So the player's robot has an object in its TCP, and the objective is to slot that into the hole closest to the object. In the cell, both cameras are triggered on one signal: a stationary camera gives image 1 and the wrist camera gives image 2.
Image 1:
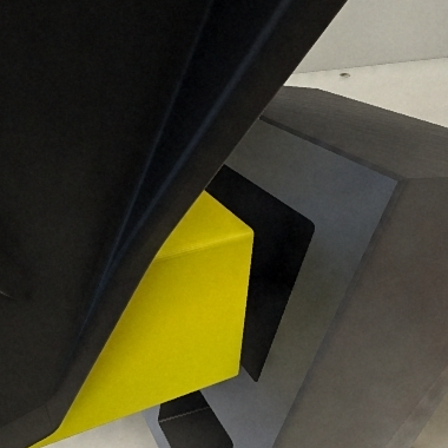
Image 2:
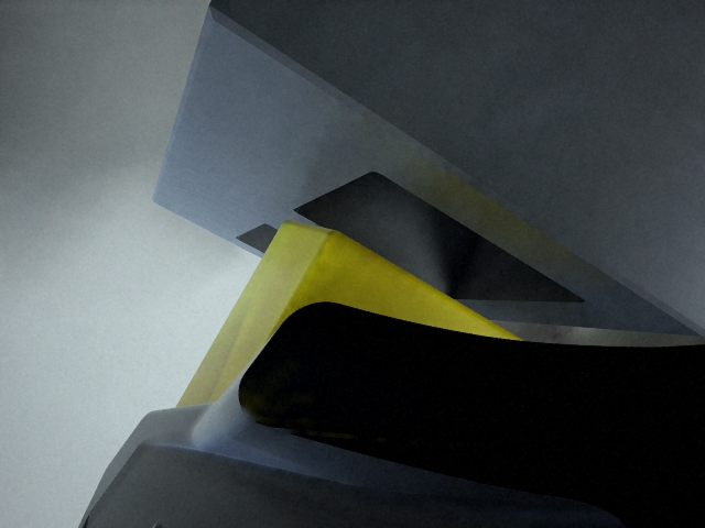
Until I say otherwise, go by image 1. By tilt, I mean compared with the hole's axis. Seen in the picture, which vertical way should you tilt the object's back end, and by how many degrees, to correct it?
Up, 8°
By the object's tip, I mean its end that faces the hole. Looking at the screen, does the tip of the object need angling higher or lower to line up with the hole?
Lower
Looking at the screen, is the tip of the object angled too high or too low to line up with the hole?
Too high
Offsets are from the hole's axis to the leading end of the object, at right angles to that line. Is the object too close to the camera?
No.
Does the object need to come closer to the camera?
Yes.
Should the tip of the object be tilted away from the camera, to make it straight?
Yes
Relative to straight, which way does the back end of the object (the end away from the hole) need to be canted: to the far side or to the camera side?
Camera side
